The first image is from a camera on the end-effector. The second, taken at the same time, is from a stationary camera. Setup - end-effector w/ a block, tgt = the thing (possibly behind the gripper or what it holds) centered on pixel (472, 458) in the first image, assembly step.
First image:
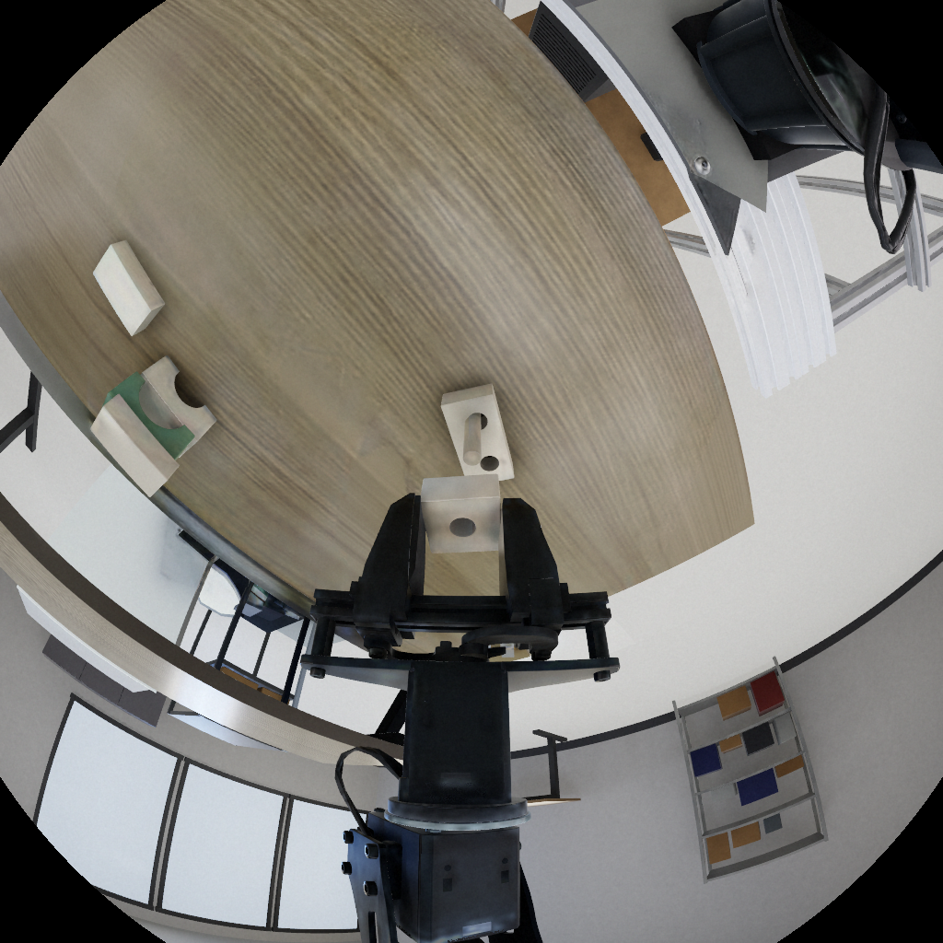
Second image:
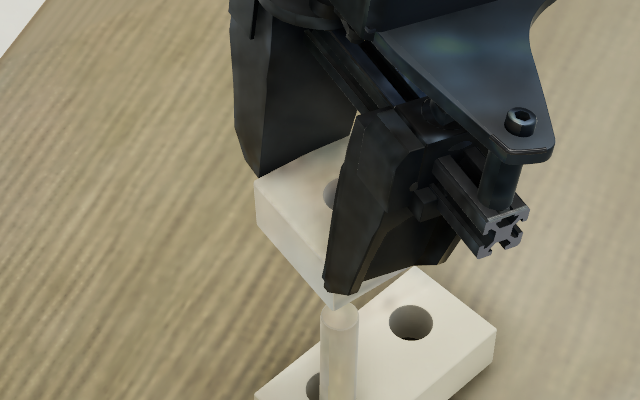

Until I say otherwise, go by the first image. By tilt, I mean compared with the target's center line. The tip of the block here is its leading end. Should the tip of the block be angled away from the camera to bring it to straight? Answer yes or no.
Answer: no

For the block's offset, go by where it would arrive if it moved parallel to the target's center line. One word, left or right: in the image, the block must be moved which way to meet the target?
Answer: right

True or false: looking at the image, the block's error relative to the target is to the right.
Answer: False
